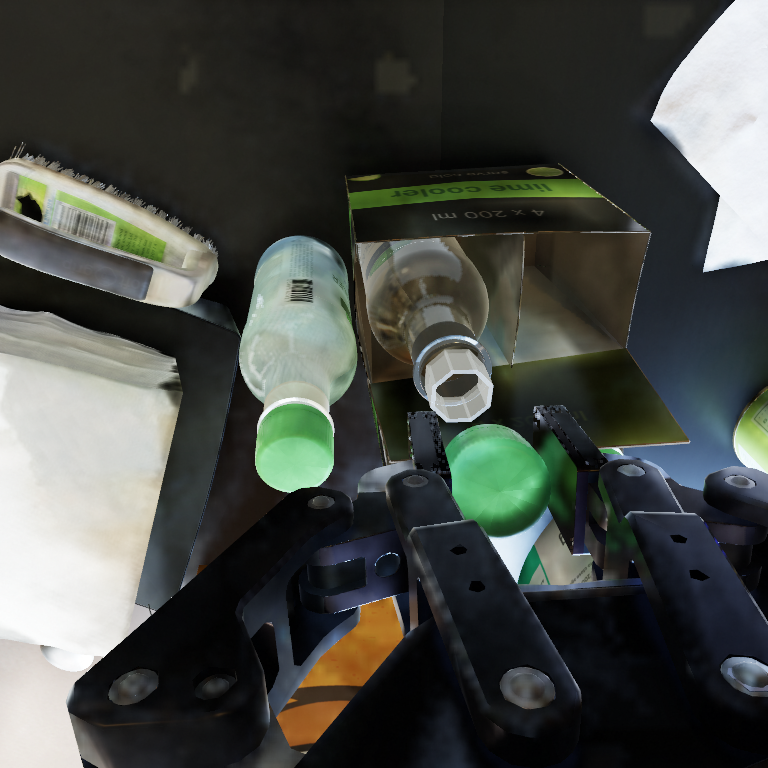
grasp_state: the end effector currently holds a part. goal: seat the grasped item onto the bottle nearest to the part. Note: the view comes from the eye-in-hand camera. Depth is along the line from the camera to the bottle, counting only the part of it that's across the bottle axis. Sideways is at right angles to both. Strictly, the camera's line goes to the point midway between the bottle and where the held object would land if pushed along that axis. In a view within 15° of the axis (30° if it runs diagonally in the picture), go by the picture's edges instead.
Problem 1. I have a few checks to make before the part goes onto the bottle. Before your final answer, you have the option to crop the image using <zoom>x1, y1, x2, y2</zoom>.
<zoom>320, 270, 620, 570</zoom>
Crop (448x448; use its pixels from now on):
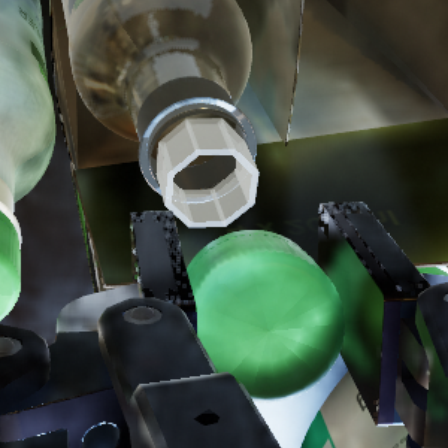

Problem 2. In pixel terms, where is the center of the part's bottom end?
(250, 300)

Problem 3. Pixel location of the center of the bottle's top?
(211, 189)

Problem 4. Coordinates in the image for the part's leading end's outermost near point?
(223, 235)

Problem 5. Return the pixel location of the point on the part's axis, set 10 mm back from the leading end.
(260, 317)

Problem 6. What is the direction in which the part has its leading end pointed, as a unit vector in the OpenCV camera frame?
[-0.01, -0.15, 0.99]

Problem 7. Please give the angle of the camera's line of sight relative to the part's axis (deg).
19

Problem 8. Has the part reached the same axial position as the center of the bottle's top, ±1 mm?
no

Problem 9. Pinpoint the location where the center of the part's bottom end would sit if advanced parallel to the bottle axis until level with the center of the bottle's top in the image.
(209, 191)

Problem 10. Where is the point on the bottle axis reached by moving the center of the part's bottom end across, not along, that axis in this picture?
(253, 298)

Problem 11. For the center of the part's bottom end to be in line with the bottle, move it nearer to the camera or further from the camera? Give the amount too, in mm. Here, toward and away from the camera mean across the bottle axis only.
0.3 mm nearer

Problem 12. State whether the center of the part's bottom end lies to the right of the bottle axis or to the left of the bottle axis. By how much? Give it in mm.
0.6 mm left

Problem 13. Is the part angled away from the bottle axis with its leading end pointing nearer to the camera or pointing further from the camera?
further

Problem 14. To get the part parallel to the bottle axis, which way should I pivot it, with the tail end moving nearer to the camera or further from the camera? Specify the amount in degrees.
22 degrees further
